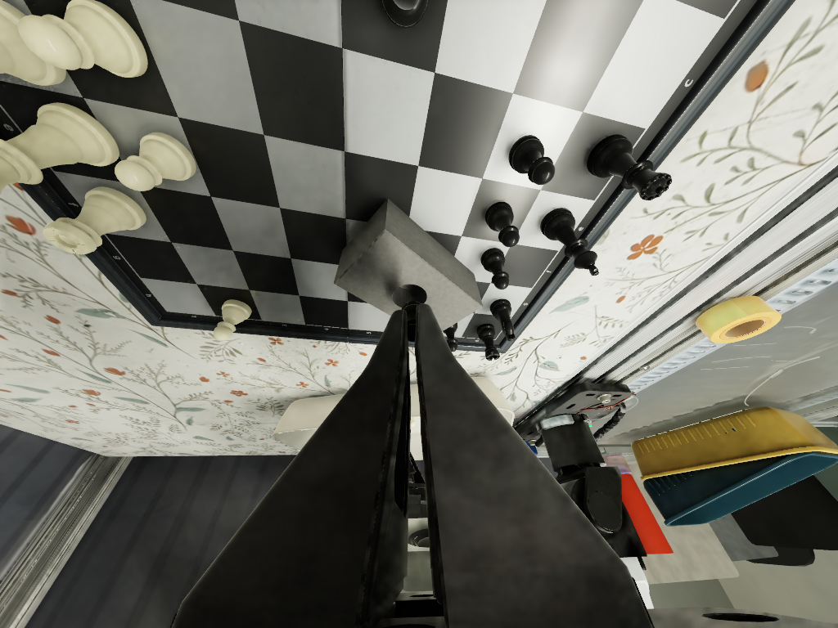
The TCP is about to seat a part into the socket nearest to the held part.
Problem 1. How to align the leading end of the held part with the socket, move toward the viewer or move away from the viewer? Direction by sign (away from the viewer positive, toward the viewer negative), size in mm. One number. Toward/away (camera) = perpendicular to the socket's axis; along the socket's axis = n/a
-0.5

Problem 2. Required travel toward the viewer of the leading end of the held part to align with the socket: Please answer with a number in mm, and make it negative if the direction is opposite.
0.5

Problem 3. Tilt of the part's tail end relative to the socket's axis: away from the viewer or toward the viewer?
Toward

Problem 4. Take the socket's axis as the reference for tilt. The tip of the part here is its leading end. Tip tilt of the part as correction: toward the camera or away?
As correction, the tip should be tilted 28° toward the camera.
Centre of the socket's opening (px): (409, 297)
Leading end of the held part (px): (414, 313)
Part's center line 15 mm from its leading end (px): (413, 327)
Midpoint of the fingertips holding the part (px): (413, 322)
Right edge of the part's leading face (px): (427, 313)
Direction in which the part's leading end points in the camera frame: [-0.01, -0.36, 0.93]
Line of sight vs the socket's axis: 45°
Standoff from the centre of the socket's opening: 9.9 mm
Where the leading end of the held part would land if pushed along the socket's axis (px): (413, 297)
